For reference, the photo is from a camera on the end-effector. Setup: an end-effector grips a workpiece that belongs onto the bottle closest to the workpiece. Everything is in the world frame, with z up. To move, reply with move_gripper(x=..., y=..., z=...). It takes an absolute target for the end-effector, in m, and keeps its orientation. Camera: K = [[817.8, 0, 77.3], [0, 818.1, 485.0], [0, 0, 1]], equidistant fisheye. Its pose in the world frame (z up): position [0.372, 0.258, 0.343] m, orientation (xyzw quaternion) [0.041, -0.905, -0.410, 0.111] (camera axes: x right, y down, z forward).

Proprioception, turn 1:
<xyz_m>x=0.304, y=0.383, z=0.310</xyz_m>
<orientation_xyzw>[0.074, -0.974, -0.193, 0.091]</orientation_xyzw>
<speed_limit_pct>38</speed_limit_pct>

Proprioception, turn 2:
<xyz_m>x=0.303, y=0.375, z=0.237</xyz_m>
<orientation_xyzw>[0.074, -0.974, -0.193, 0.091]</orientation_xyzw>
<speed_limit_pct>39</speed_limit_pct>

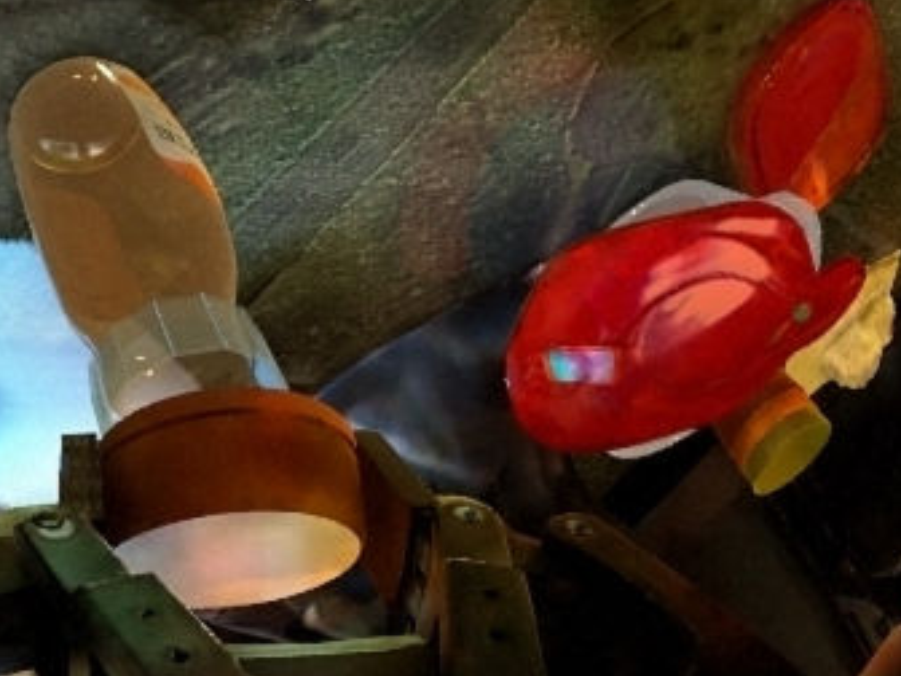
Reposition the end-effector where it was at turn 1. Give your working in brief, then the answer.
Now at x=0.303, y=0.375, z=0.237
Move by x=0.001, y=0.008, z=0.073
x: 0.303 + 0.001 = 0.304
y: 0.375 + 0.008 = 0.383
z: 0.237 + 0.073 = 0.310
Answer: move_gripper(x=0.304, y=0.383, z=0.310)
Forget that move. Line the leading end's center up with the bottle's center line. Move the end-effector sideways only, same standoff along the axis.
move_gripper(x=0.295, y=0.394, z=0.237)
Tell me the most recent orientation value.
[0.074, -0.974, -0.193, 0.091]
